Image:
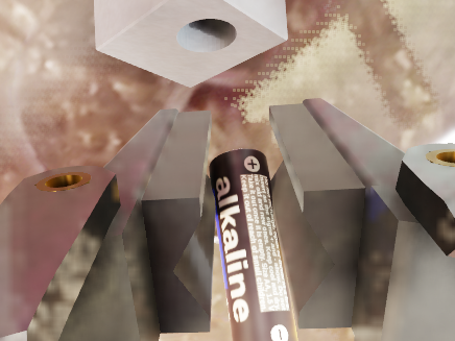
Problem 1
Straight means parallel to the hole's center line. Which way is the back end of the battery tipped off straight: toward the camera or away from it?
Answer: The back end is tipped toward the camera.

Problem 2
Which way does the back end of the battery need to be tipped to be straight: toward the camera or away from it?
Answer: The back end needs to be tipped away from the camera.

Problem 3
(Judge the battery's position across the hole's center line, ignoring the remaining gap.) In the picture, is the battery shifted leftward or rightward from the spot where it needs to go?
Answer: It's shifted rightward.

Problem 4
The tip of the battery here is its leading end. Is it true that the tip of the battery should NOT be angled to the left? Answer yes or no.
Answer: yes
